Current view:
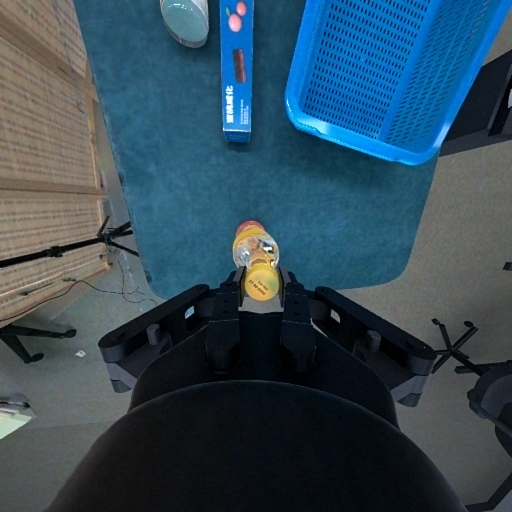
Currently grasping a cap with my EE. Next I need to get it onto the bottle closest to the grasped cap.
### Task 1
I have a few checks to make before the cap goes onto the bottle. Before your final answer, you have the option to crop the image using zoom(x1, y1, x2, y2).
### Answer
zoom(210, 220, 310, 320)
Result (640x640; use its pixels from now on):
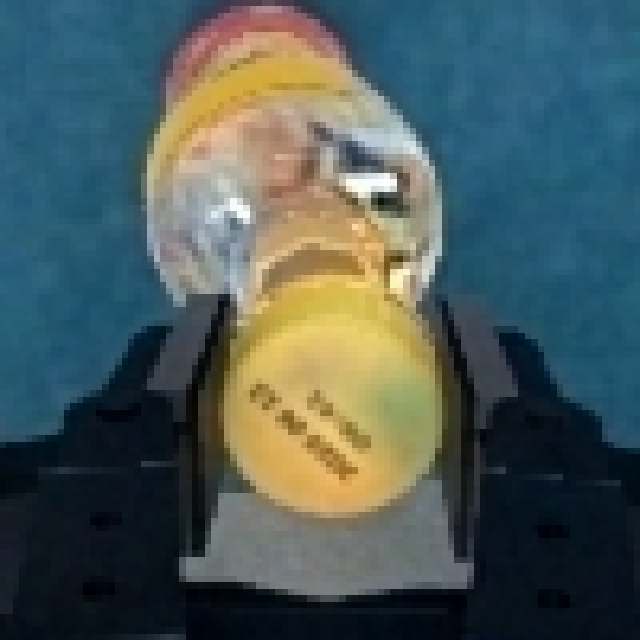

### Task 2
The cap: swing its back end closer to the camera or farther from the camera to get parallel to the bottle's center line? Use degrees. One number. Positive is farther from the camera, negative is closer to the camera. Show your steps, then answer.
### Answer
Leading end at (332, 369)
10 mm back along its center line: (332, 400)
If it were straight, that would be at (340, 400)
The difference has a component of 1.9 px closer to the camera
At about 6.46 px/mm, that's 1.9 / 6.46 = 0.3 mm
Its back end leans asin(0.3 / 10) = 2° that way, so its leading end points farther from the camera
Final answer: +2

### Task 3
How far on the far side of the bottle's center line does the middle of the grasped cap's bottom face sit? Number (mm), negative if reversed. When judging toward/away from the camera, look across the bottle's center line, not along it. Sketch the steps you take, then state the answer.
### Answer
Leading end at (332, 369), bottle at (316, 301)
Gap along the axis ≈ 34.4 mm
Pushed straight on, it lands at (311, 287)
Its miss has a component of 15.1 px closer to the camera
Scale that way ≈ 5.17 px/mm
Offset = 15.1 / 5.17 = 2.9 mm
Final answer: -2.9

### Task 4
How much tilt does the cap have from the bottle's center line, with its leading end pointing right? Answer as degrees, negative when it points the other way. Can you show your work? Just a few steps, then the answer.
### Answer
Leading end at (332, 369)
10 mm back along its center line: (332, 400)
If it were straight, that would be at (340, 400)
The difference has a component of 8.3 px left
At about 7.19 px/mm, that's 8.3 / 7.19 = 1.2 mm
Its back end leans asin(1.2 / 10) = 7° that way, so its leading end points right
Final answer: +7

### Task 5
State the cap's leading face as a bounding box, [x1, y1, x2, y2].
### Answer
[229, 272, 436, 461]

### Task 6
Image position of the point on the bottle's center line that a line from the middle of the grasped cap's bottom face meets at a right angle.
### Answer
(338, 386)
